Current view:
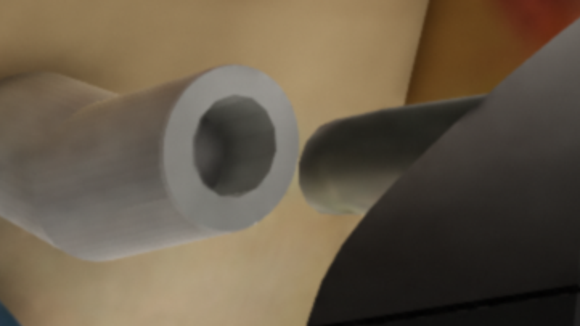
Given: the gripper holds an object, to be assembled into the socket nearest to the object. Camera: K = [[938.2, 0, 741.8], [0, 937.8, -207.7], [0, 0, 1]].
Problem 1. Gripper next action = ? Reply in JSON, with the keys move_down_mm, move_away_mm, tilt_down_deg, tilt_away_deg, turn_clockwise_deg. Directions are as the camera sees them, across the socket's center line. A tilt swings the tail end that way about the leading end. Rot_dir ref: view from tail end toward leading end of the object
{"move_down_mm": -6.7, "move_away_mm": 1.4, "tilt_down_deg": -5, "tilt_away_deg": 4, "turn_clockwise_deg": 0}
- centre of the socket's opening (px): [236, 145]
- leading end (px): [328, 167]
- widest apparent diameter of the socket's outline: 102 px
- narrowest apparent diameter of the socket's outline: 82 px
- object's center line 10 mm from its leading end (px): [377, 161]
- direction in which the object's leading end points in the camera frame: [-0.89, 0.24, 0.39]
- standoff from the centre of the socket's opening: 0.0196 m
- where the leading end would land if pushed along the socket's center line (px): [233, 190]
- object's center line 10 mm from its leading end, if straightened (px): [380, 154]
